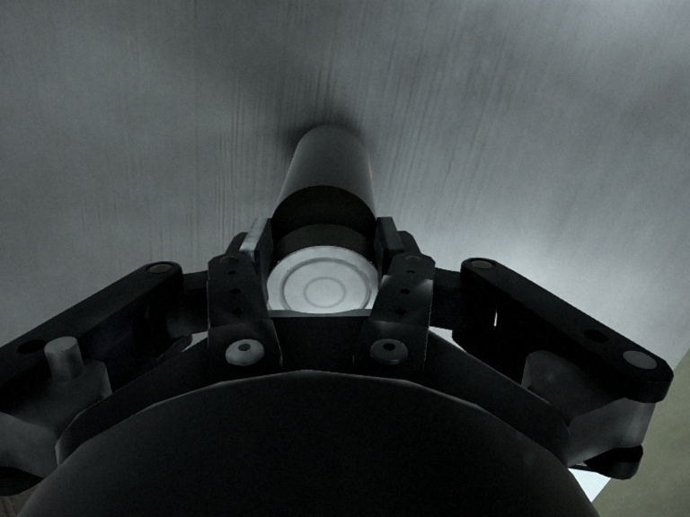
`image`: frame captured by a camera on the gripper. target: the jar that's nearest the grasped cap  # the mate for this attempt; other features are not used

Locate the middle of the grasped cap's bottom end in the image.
(324,269)

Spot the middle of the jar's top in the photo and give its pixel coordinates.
(323,237)

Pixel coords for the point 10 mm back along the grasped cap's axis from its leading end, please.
(324,287)

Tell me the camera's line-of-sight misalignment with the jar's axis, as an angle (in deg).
28

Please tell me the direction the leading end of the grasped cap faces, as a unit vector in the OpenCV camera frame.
[-0.04, -0.64, 0.77]

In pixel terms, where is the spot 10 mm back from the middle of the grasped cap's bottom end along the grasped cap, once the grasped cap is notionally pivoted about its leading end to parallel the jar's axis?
(322,284)

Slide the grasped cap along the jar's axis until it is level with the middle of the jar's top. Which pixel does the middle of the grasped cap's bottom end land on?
(325,261)

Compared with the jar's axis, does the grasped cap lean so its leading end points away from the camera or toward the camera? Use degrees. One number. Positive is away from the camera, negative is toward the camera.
-9

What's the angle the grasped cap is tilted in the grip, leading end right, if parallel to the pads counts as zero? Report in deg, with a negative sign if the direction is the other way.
-1

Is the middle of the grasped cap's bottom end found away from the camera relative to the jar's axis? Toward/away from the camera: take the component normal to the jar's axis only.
yes

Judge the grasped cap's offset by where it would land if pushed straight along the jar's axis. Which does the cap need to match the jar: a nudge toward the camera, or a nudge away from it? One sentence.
It needs a nudge toward the camera.
